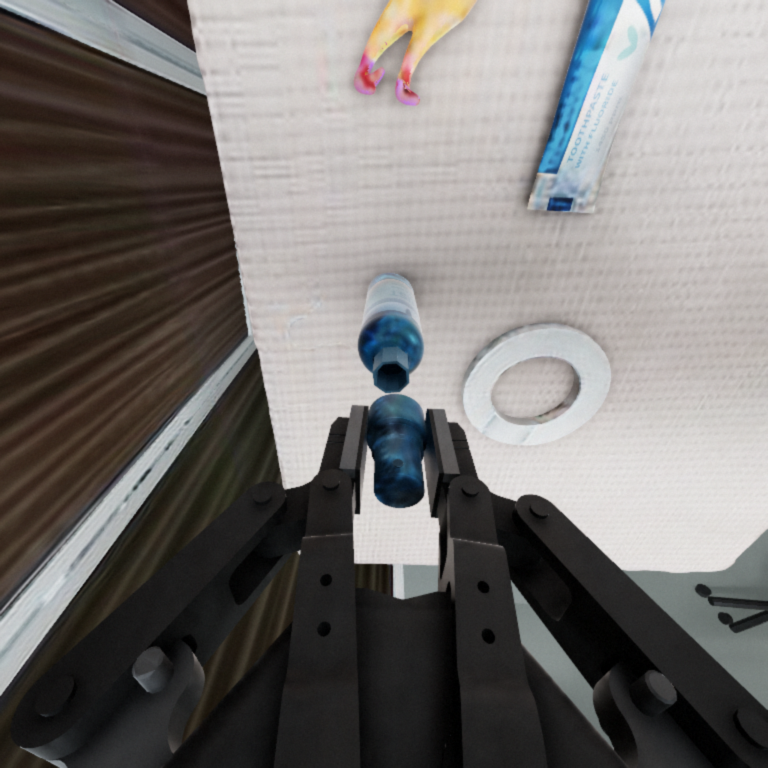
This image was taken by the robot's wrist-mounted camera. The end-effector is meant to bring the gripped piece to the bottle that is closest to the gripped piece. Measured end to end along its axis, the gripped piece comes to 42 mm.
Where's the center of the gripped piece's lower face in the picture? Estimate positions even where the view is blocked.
[396, 415]

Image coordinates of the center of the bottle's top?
[391, 377]

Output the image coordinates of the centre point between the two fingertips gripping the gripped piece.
[396, 434]

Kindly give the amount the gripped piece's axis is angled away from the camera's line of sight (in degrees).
37.9°

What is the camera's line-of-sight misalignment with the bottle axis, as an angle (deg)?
30.3°

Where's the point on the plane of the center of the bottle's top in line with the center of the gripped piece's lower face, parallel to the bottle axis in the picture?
[395, 386]

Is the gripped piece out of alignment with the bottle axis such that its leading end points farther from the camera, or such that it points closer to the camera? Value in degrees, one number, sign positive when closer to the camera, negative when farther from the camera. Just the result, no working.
1.3

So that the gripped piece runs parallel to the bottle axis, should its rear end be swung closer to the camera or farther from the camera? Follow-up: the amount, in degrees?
Closer, 1.3°

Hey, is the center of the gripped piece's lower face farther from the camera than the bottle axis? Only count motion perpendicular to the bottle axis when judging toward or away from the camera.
Yes

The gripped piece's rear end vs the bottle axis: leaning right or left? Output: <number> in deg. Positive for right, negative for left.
-0.7

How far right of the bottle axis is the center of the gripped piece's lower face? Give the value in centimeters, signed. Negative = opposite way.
0.22
